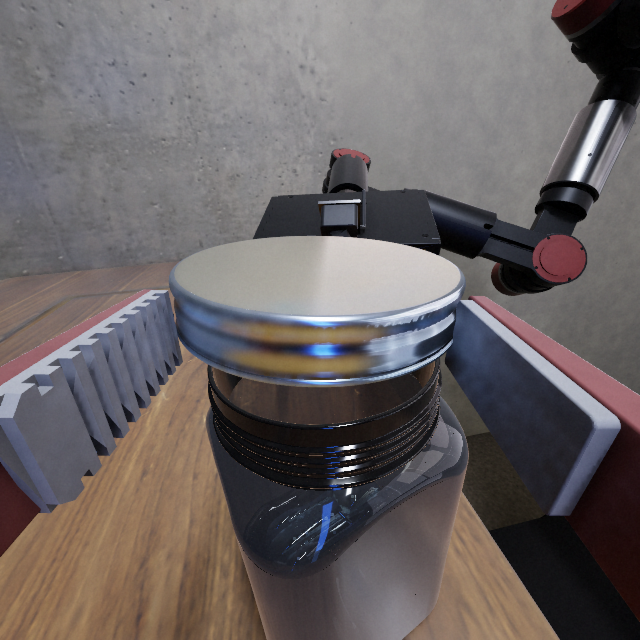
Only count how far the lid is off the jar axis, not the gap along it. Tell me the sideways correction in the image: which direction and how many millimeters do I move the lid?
Right, 1 mm
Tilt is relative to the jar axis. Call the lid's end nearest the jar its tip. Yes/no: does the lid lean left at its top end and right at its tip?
no
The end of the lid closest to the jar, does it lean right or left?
It leans left.
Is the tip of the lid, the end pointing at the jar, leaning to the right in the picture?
No
